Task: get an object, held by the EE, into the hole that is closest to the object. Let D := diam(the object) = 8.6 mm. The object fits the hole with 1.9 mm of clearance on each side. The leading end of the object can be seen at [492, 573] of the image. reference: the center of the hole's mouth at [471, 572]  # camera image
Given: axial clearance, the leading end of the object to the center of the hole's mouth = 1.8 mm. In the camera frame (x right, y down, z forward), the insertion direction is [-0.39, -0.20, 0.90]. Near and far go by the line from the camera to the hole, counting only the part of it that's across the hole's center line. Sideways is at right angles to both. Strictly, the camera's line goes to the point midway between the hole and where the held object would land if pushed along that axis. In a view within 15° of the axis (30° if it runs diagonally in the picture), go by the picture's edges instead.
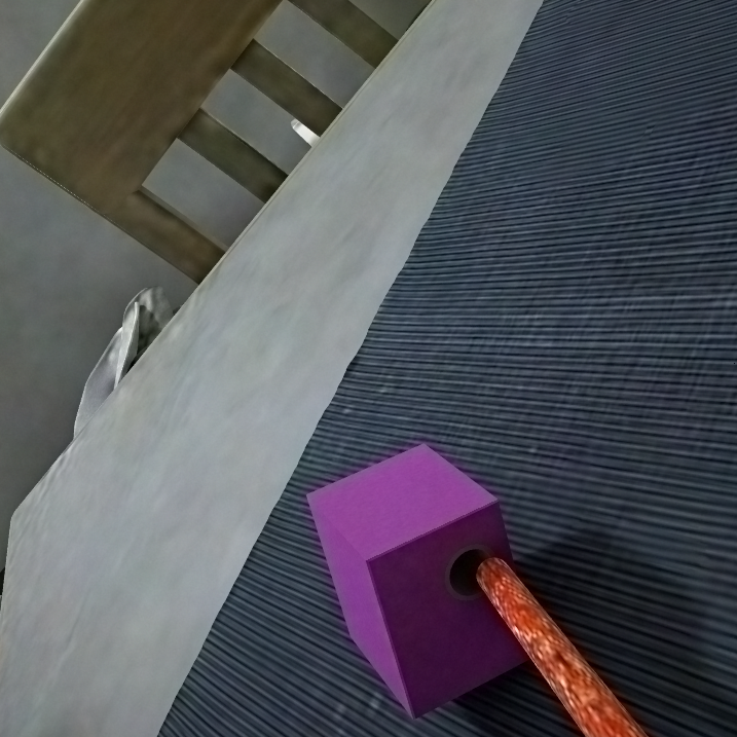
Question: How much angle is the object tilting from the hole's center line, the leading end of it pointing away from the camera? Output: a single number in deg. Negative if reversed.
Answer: 15
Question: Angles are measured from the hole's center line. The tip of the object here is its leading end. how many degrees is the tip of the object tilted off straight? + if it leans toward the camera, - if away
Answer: -15°
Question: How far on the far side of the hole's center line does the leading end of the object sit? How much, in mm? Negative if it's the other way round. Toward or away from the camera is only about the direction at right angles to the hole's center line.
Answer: 4
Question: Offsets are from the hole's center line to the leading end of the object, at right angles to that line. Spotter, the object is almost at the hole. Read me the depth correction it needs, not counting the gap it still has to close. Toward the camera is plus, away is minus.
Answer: +4 mm
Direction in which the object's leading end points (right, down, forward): [-0.16, -0.09, 0.98]
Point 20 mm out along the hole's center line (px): [510, 608]
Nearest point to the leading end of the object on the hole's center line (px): [475, 575]
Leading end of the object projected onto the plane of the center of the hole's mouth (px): [489, 570]
